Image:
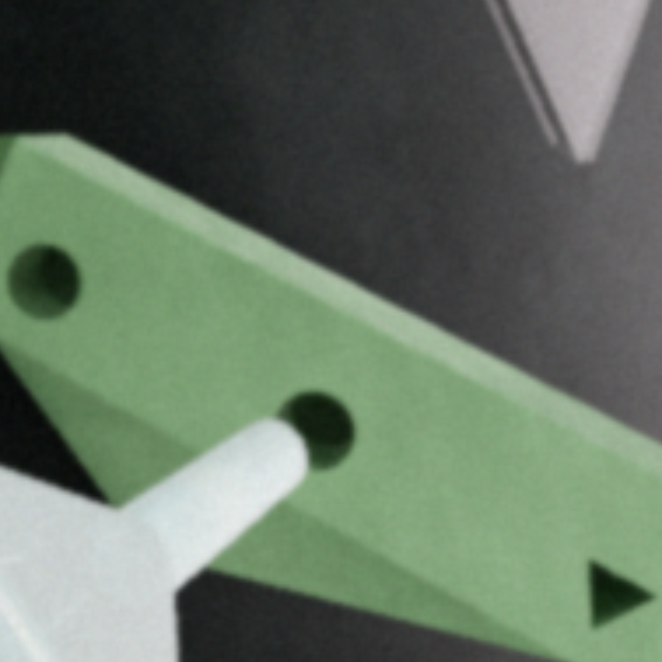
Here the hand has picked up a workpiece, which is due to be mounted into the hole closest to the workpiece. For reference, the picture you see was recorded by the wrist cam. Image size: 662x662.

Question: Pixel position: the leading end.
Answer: (272, 455)

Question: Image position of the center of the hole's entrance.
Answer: (314, 431)

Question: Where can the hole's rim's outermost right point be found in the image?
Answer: (354, 433)

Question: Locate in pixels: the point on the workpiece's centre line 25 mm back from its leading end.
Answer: (190, 517)

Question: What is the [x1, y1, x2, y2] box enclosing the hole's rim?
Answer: [274, 391, 354, 470]

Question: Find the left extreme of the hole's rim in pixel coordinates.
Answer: (273, 428)

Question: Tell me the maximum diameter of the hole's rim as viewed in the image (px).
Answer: 82 px

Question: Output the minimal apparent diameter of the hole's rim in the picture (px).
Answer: 77 px

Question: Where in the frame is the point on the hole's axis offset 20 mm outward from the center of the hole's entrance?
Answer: (291, 466)

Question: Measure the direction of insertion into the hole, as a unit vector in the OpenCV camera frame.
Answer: [0.26, -0.09, 0.96]

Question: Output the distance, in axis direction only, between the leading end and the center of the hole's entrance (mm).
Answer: 22.2 mm

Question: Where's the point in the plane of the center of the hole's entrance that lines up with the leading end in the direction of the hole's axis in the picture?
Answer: (299, 417)

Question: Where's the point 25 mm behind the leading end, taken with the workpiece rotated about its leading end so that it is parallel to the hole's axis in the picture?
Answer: (234, 510)

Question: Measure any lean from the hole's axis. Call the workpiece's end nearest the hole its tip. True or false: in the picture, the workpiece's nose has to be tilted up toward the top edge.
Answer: False

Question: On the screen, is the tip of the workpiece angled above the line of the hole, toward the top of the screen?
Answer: Yes

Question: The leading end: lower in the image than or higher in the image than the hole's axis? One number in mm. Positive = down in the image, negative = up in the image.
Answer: -2.0

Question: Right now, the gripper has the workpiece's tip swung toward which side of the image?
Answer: Right

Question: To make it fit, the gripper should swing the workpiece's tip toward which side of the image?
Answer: Left
